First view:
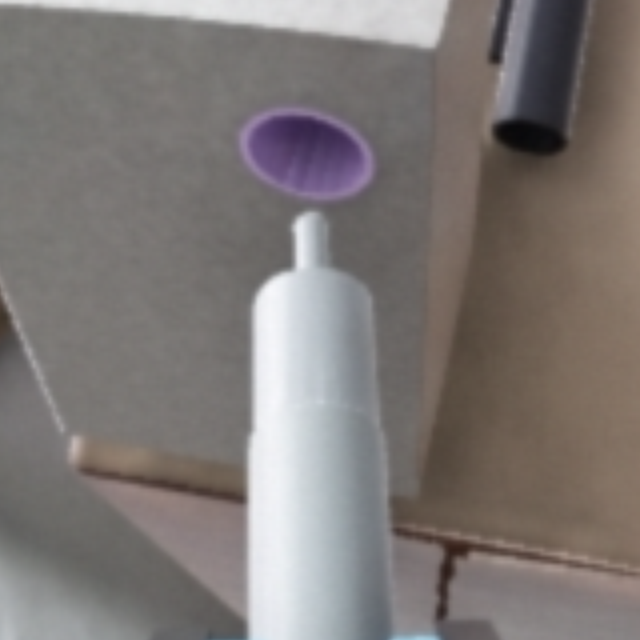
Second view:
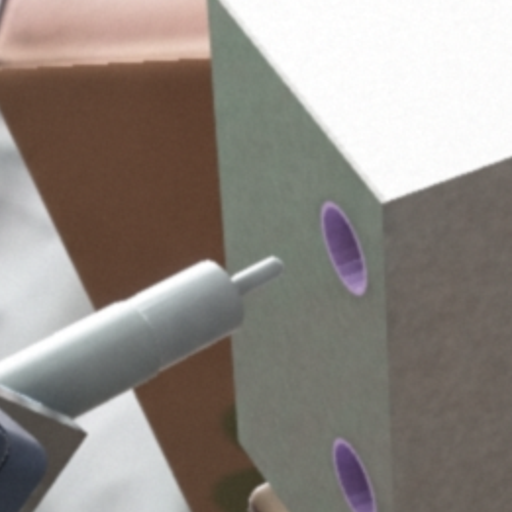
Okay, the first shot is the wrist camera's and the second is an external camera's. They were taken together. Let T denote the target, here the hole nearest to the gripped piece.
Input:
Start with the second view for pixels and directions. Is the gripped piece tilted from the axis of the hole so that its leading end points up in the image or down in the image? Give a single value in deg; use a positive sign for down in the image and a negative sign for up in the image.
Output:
-7
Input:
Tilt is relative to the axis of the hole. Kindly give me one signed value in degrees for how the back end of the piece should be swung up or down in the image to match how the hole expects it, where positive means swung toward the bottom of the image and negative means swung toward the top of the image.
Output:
-7°
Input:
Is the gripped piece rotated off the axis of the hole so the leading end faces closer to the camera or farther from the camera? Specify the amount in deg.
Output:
farther, 14°
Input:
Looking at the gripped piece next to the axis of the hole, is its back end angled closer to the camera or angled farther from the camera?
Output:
closer
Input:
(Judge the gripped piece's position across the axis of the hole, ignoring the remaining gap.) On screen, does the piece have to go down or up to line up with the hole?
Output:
Down
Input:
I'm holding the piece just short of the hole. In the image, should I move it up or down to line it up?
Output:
down
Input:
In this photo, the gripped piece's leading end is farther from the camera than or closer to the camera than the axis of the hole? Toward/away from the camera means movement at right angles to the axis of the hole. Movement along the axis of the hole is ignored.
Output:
closer
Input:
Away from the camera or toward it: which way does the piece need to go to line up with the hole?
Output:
away
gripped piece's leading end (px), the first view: [311, 216]
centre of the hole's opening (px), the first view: [306, 155]
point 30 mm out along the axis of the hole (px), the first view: [216, 449]
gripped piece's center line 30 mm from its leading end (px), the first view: [320, 537]
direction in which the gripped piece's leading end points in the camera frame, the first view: [-0.02, -0.90, 0.44]
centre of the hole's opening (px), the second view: [343, 248]
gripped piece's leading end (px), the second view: [281, 264]
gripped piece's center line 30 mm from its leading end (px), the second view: [80, 368]
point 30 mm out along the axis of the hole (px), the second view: [114, 331]
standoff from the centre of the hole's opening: 9.5 mm
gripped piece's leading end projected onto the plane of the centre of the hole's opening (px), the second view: [353, 238]
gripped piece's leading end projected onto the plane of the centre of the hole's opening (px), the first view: [336, 130]
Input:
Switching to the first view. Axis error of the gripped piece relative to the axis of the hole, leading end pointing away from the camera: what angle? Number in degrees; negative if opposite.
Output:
9
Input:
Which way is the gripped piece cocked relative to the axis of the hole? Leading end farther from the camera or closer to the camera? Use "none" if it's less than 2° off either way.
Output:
farther
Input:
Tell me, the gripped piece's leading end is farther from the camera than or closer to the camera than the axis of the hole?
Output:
closer
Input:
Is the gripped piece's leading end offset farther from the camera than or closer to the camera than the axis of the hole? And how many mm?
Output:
closer, 4.4 mm
